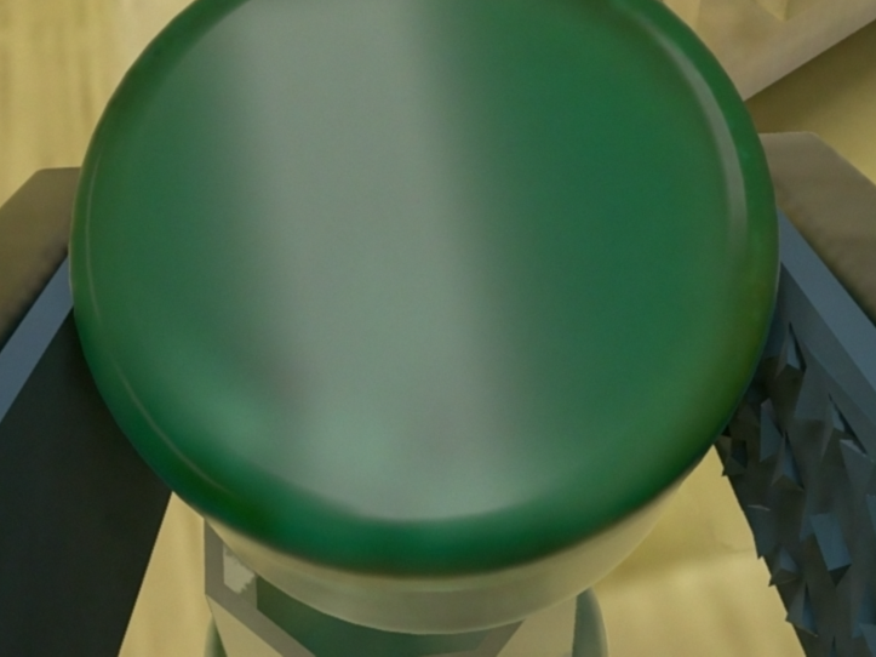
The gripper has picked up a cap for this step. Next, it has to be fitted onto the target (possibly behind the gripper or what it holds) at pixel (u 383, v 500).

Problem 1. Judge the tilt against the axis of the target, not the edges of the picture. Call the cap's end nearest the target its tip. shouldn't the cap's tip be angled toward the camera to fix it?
yes
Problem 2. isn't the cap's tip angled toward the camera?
no
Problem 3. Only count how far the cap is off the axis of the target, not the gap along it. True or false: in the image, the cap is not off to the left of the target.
True
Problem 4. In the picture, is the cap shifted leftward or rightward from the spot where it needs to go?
It's shifted rightward.
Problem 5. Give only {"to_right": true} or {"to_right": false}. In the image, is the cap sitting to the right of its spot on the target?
{"to_right": true}
